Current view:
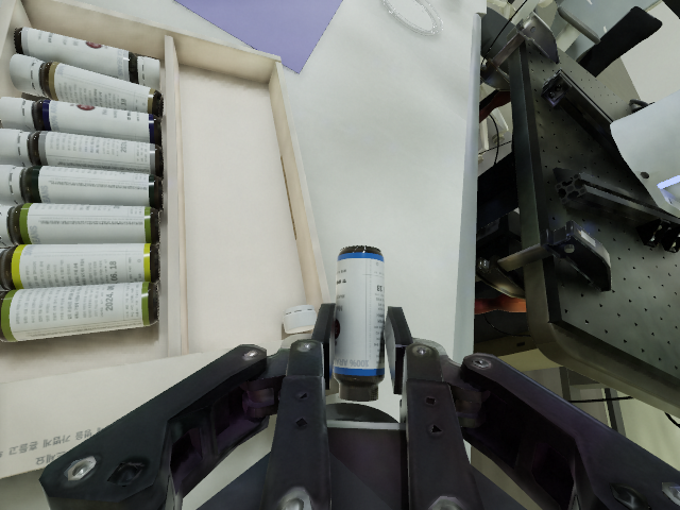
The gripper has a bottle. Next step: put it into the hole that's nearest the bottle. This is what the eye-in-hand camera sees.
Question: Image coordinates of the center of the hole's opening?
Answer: [346, 436]
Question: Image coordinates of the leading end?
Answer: [358, 397]
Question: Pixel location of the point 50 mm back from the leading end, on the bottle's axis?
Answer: [360, 289]
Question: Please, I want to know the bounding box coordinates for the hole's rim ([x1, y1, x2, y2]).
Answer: [315, 418, 377, 459]
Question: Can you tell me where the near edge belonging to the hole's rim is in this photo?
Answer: [345, 459]
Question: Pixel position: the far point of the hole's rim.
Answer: [347, 418]
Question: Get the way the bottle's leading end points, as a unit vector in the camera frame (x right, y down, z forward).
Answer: [-0.03, 0.97, -0.25]
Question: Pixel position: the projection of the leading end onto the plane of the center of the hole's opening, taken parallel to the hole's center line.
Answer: [358, 412]
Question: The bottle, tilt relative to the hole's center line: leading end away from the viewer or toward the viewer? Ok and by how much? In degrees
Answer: Toward, 19°
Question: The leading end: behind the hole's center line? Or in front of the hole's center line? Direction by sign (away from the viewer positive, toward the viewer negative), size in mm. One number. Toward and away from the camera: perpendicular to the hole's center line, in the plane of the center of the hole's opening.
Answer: 17.3
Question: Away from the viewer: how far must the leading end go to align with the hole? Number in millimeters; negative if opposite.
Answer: -17.3
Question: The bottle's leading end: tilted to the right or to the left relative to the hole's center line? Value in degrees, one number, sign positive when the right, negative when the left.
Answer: 0
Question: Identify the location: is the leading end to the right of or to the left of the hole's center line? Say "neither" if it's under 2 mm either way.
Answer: Right
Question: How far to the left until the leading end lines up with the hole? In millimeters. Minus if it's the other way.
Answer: 5.0
